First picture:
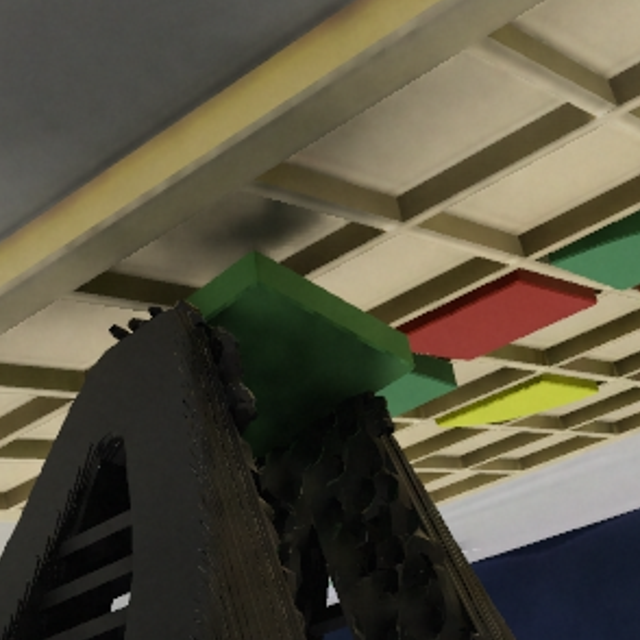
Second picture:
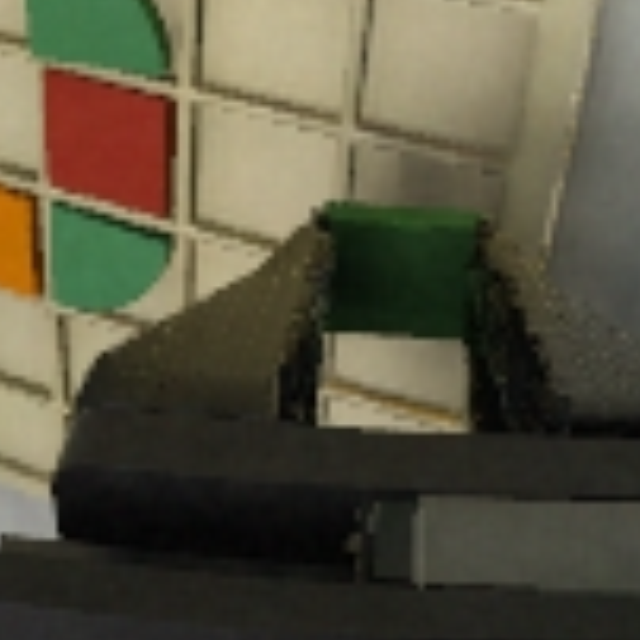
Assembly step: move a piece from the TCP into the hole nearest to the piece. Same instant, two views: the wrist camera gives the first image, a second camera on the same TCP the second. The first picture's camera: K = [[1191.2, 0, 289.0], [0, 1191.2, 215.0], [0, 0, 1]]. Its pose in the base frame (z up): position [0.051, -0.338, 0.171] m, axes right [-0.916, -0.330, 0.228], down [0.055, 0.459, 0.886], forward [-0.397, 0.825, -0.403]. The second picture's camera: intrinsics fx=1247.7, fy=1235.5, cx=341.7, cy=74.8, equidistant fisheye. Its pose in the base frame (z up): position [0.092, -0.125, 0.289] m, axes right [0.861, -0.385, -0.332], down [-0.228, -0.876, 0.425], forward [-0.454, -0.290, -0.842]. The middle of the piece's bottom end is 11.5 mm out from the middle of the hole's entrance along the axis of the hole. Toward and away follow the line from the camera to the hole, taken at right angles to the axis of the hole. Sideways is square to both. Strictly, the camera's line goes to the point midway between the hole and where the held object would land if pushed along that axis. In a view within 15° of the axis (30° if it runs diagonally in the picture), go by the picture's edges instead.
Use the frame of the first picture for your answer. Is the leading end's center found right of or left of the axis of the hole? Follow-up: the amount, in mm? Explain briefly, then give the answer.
Leading end at (255, 349), hole at (232, 260)
Gap along the axis ≈ 11.5 mm
Pushed straight in, it lands at (234, 259)
Its miss has a component of 2.0 px right
Scale that way ≈ 8.31 px/mm
Offset = 2.0 / 8.31 = 0.2 mm
Final answer: 0.2 mm right

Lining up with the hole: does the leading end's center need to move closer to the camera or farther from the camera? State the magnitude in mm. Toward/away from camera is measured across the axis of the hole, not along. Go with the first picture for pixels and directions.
0.0 mm

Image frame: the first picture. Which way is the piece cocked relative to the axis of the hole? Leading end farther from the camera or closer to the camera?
farther

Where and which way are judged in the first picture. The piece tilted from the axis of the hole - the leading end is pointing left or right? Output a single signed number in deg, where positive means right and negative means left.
5
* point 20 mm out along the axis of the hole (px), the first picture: (269, 418)
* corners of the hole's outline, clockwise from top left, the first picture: (70, 290), (237, 187), (388, 230), (229, 317)
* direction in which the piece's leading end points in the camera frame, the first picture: [-0.11, -0.74, 0.67]
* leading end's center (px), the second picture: (399, 264)
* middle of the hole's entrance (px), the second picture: (419, 226)
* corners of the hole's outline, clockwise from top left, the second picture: (350, 139), (510, 179), (485, 309), (337, 269)
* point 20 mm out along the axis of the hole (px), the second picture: (384, 292)
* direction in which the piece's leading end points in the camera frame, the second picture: [0.04, -0.57, 0.82]
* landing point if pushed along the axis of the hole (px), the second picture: (419, 227)
